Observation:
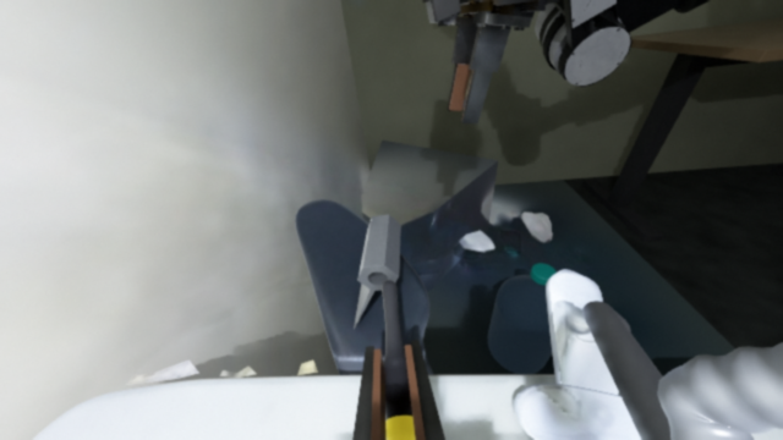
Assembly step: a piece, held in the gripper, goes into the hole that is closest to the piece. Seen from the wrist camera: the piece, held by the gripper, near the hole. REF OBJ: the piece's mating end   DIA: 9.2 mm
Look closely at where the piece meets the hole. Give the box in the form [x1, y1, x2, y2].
[330, 230, 460, 360]
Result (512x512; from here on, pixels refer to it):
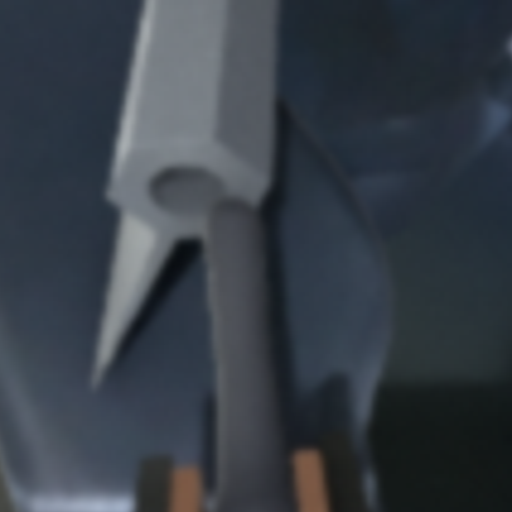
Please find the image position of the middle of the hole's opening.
[188, 192]
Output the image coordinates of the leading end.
[231, 206]
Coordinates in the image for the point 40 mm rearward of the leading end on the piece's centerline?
[252, 460]
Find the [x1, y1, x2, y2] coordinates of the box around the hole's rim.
[148, 165, 228, 217]
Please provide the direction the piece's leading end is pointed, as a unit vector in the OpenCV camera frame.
[-0.07, -0.62, 0.78]
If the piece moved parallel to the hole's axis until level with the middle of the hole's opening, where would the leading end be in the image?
[233, 184]
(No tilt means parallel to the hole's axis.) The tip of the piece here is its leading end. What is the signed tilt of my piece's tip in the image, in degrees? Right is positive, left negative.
-7°
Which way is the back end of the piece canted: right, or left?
It's canted right.
